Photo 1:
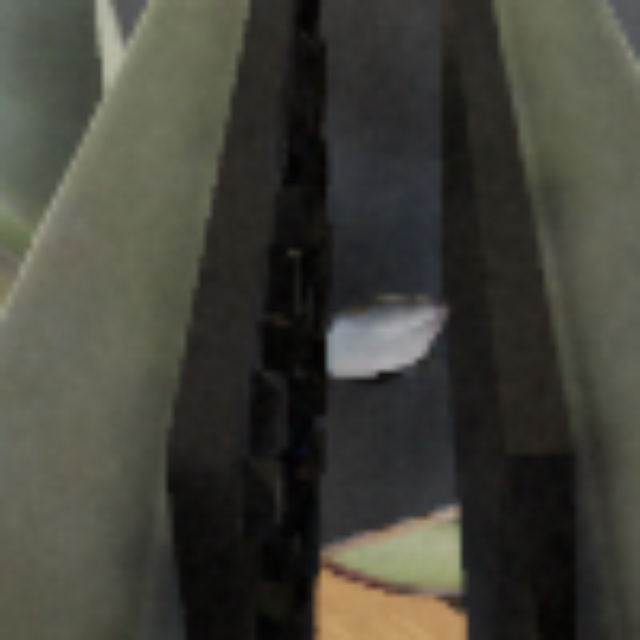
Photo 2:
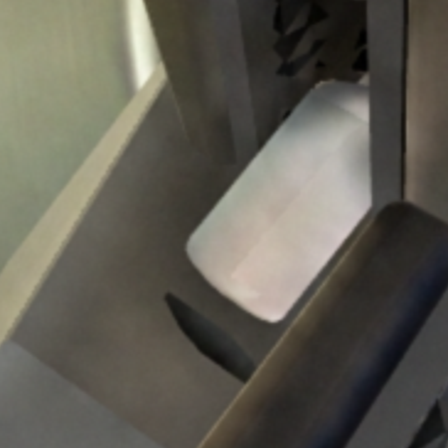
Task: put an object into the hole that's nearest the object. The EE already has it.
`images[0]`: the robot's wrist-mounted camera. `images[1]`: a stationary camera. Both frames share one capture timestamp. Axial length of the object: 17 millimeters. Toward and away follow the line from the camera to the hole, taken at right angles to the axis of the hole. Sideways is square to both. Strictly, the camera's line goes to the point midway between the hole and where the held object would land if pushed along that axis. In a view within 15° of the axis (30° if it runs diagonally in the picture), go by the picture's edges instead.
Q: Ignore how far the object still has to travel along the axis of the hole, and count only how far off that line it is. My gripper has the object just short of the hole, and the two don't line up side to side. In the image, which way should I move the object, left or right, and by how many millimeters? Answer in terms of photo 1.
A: Right, 1.5 mm

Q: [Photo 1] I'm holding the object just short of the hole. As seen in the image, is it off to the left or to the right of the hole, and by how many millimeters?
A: To the left, 1.5 mm

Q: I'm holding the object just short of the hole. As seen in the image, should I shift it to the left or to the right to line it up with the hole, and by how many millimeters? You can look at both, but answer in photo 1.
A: To the right, 1.5 mm

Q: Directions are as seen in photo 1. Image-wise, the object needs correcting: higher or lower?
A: Higher

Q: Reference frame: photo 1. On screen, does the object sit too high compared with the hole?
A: No

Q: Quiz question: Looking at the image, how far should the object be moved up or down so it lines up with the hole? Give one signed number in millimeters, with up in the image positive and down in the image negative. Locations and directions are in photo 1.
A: +1.0 mm
